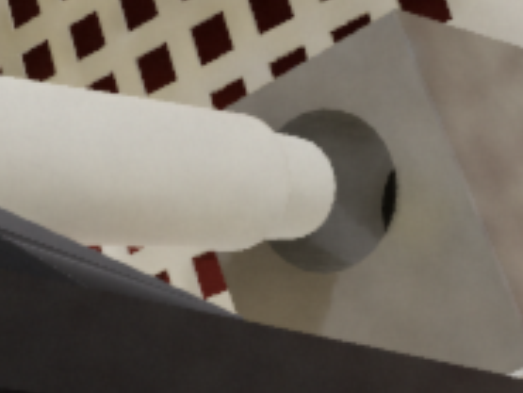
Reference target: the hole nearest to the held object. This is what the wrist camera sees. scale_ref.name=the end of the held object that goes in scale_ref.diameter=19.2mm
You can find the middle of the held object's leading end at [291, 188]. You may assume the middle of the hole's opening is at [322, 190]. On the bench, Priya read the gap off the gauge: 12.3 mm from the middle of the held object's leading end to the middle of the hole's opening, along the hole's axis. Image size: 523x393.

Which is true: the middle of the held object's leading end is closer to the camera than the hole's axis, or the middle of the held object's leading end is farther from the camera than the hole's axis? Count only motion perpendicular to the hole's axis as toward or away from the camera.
closer
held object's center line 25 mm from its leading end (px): [186, 177]
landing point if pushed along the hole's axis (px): [336, 193]
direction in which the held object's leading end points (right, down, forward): [0.70, 0.09, 0.71]
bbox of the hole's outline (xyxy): [253, 108, 397, 274]
